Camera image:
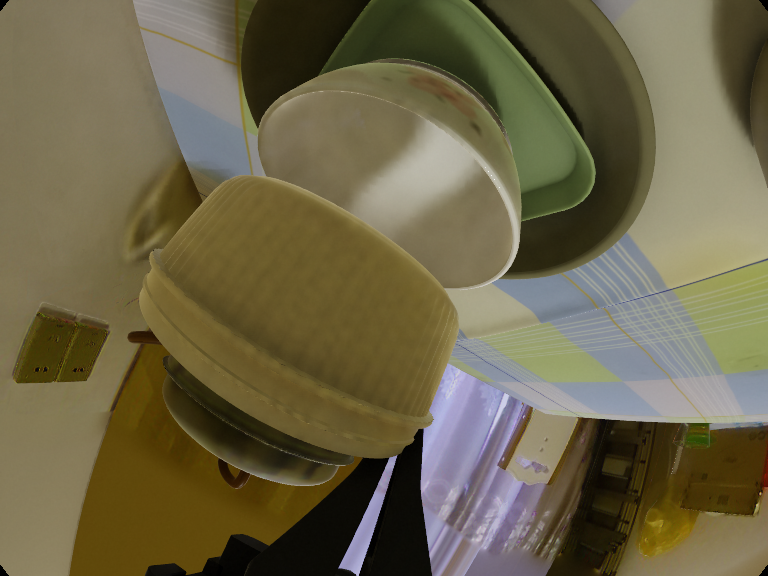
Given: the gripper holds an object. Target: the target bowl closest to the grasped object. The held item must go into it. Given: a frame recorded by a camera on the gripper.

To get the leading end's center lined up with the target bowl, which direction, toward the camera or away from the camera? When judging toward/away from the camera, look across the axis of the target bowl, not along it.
Away
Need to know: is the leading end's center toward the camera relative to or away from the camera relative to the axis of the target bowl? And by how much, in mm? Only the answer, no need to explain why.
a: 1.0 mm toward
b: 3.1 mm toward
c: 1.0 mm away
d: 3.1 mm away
b
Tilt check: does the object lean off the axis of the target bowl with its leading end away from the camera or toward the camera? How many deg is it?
11.1° toward
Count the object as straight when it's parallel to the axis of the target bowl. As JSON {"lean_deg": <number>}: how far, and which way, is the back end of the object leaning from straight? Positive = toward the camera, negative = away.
{"lean_deg": -11.1}
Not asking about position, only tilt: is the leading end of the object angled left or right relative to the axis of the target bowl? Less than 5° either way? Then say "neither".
neither
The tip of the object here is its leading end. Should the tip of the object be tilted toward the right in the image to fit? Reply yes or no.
no
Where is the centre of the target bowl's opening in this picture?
(374, 210)
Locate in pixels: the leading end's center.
(345, 249)
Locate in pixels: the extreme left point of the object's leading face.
(247, 188)
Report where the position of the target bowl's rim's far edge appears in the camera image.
(347, 253)
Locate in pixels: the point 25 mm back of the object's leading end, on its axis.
(311, 304)
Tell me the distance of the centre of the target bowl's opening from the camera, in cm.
14.1 cm
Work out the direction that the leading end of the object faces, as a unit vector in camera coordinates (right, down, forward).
[0.50, -0.85, 0.15]
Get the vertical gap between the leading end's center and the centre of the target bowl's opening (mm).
23.6
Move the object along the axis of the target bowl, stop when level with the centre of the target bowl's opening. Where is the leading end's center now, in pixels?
(372, 204)
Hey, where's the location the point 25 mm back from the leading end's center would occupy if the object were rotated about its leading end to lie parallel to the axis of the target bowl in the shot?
(313, 304)
